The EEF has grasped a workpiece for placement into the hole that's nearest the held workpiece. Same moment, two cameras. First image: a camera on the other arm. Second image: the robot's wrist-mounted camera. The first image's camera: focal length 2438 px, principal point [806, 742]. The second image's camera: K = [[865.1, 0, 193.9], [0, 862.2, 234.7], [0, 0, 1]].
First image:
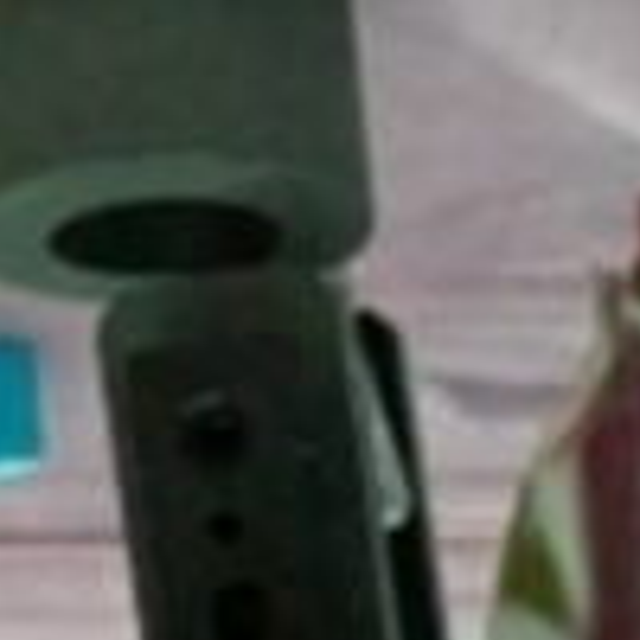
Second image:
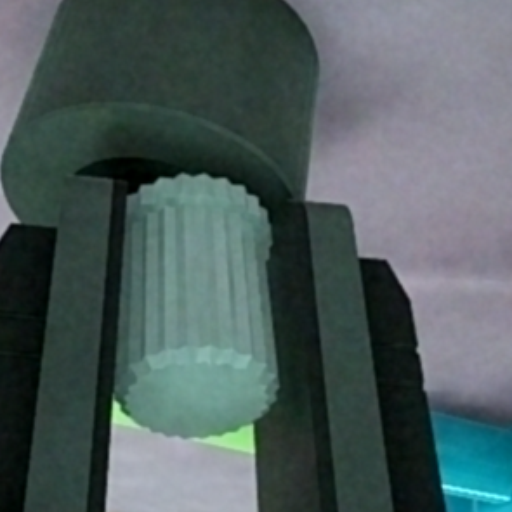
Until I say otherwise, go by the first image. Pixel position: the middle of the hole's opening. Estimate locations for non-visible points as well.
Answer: [167, 239]
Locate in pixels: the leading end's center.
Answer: [254, 304]
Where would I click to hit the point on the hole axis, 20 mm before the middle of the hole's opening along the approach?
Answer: [188, 448]
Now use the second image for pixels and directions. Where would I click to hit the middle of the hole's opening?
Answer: [148, 212]
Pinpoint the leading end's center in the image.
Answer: [190, 231]
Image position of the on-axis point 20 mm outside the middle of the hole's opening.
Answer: [114, 352]
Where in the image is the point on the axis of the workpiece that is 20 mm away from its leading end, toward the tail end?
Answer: [195, 374]
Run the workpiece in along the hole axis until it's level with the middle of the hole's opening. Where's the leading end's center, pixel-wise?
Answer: [198, 194]
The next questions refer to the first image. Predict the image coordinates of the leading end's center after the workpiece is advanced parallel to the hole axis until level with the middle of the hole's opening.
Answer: [248, 248]
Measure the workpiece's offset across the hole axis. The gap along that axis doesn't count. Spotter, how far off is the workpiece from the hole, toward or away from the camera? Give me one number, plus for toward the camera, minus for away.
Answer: -3.5 mm
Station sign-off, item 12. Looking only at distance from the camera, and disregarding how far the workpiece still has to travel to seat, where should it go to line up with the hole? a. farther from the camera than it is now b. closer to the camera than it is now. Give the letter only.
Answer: b
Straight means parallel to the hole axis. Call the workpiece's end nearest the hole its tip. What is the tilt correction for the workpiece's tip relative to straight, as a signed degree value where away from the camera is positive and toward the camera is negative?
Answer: +6°
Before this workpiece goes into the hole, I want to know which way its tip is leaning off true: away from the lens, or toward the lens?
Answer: Toward the lens
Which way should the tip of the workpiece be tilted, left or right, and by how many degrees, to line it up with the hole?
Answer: Right, 12 degrees
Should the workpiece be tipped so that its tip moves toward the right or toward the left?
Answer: Its tip should move toward the right.
